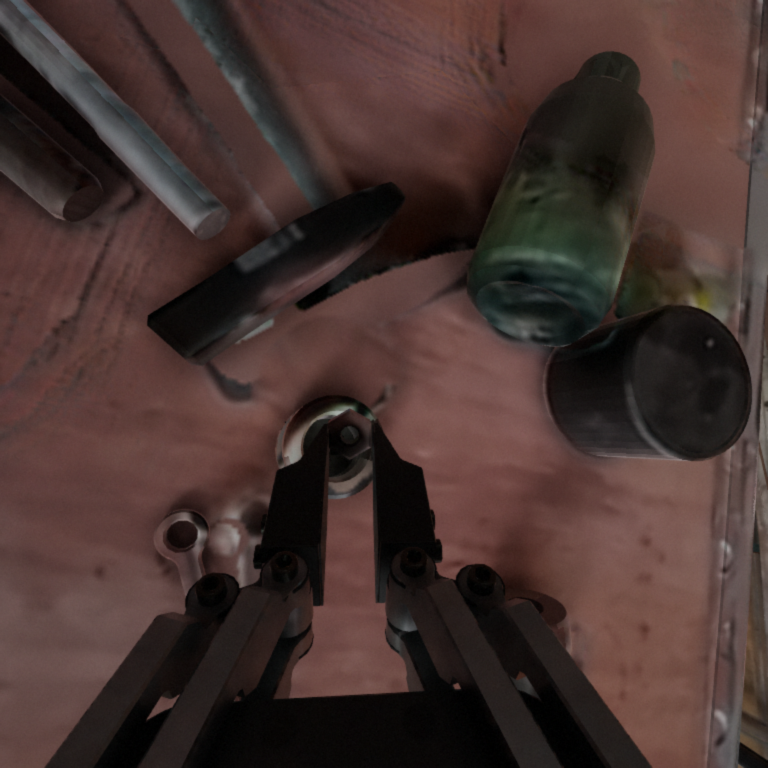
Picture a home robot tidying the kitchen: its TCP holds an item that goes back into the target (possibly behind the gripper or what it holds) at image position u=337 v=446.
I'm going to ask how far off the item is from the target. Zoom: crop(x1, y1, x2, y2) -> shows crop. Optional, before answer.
crop(260, 320, 430, 490)
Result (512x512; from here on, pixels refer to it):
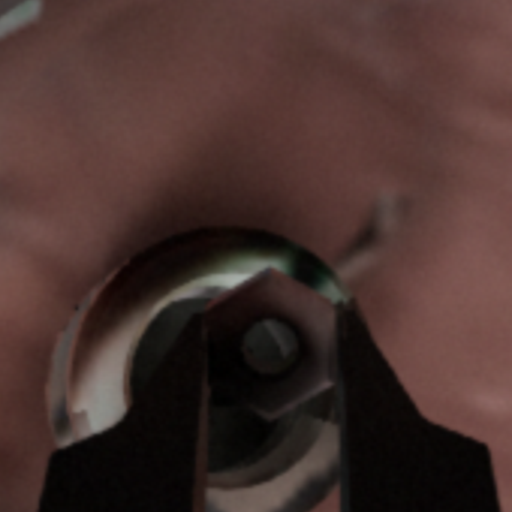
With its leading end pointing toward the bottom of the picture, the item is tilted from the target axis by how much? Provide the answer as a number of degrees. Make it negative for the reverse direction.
-9
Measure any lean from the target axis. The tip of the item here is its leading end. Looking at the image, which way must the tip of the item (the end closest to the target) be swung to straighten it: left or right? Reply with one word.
left
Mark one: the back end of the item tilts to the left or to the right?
left
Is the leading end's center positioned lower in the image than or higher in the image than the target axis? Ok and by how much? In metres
0.0053 m higher
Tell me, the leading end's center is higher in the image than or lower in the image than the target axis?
Higher
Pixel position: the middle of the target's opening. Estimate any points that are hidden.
[231, 380]
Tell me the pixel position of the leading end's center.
[270, 335]
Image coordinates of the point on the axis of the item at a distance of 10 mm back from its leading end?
[270, 348]
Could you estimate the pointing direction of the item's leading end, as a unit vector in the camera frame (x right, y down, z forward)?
[-0.07, -0.03, 1.00]
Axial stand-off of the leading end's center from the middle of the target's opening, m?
Can't tell exactly when looking along the axis: about 0.0000 to 0.0170 m. A side view would help.
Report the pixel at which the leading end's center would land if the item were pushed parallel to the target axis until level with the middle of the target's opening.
[251, 336]
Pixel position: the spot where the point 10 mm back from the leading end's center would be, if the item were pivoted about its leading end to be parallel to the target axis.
[290, 333]
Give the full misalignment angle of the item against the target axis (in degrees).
15
